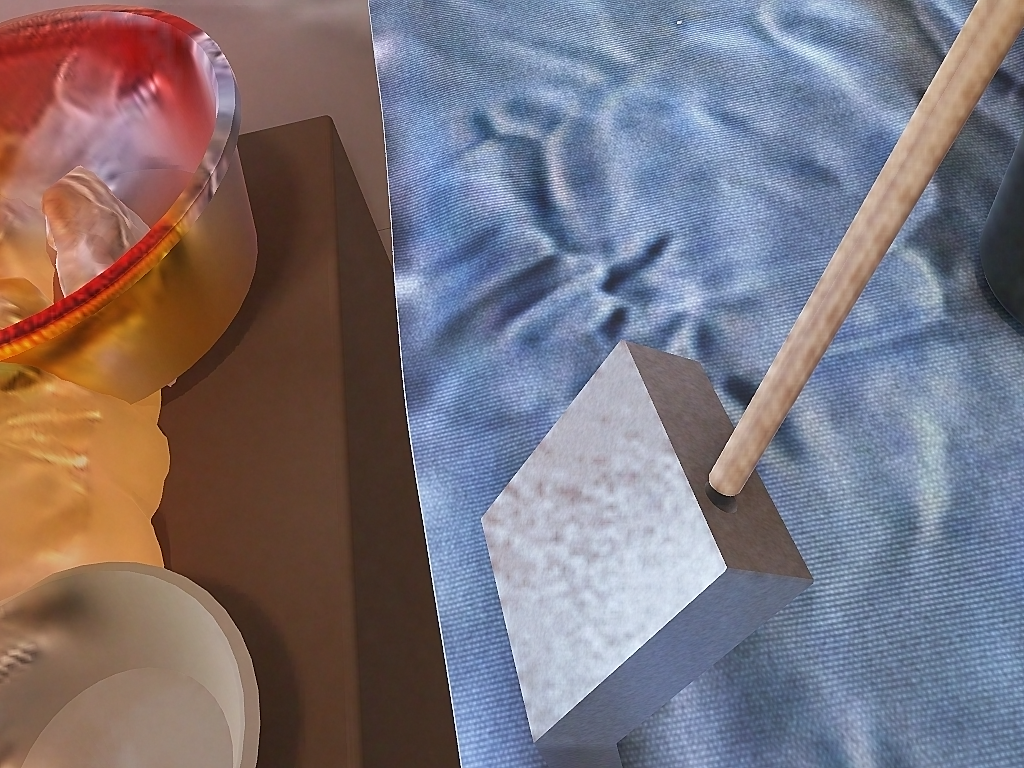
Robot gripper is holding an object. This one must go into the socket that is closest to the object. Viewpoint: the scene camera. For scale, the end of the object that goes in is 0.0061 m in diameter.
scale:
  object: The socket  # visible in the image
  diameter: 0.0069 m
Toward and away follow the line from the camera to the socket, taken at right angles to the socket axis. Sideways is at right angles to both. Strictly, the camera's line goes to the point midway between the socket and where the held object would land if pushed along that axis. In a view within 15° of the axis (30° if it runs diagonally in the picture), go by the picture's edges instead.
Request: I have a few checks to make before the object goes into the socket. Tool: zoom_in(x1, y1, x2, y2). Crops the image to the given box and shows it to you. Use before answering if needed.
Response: zoom_in(650, 350, 860, 560)
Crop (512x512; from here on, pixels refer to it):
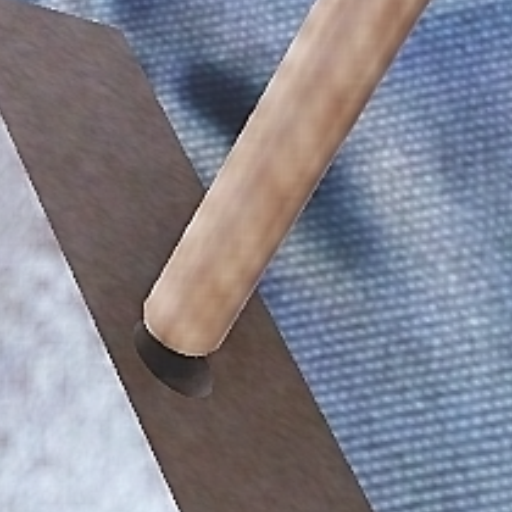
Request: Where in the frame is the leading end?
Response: x=173, y=339
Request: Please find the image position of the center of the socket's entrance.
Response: x=173, y=358
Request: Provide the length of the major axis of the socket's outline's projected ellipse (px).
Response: 101
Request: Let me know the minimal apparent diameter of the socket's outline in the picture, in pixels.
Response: 50
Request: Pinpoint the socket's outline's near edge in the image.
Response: x=155, y=376
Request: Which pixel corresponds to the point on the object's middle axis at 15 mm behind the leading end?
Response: x=278, y=161
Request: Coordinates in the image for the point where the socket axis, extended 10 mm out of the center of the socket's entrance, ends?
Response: x=263, y=269
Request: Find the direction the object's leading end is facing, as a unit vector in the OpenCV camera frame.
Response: [-0.35, 0.83, 0.43]
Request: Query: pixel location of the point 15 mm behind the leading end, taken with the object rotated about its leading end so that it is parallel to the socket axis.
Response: x=316, y=197
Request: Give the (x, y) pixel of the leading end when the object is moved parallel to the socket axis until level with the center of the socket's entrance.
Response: x=145, y=366
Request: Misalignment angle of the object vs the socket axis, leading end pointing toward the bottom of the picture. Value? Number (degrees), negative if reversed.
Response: 13
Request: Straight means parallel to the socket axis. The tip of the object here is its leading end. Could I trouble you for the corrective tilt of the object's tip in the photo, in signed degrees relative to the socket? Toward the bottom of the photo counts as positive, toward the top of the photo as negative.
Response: -13°
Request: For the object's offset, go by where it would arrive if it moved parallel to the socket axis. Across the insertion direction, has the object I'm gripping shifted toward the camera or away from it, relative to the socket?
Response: It has shifted toward the camera.
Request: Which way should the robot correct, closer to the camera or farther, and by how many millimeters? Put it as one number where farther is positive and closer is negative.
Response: +3.5 mm
